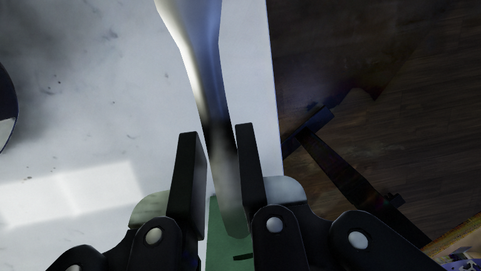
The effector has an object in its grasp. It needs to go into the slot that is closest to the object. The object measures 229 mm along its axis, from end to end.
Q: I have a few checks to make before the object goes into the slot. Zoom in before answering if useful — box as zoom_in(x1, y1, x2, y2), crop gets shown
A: zoom_in(170, 121, 320, 271)
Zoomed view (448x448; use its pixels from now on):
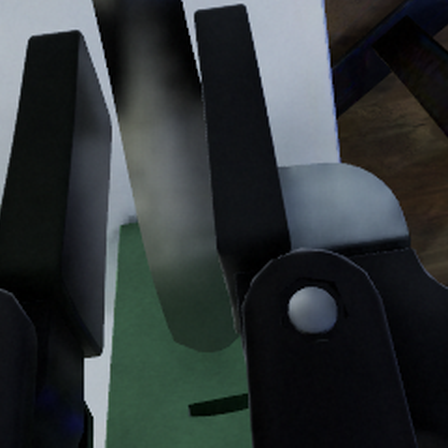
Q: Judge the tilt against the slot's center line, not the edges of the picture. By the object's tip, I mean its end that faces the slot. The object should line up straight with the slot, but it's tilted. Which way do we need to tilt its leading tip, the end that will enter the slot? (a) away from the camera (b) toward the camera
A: b
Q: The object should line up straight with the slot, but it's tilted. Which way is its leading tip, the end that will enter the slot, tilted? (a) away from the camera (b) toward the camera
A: a
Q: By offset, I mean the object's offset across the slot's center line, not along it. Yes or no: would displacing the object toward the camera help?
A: No
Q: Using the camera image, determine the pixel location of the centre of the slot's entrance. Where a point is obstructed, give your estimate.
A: [227, 405]
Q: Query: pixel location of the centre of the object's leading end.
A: [213, 346]
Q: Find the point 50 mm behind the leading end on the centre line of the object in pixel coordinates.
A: [180, 195]
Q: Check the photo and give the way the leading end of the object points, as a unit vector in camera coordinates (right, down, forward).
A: [0.12, 0.79, 0.60]
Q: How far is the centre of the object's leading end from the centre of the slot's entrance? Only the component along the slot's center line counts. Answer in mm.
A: 19.2 mm
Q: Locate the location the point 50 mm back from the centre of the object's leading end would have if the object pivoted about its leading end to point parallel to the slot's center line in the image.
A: [174, 148]
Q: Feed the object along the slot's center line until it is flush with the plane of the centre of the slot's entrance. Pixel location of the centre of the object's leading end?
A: [226, 409]
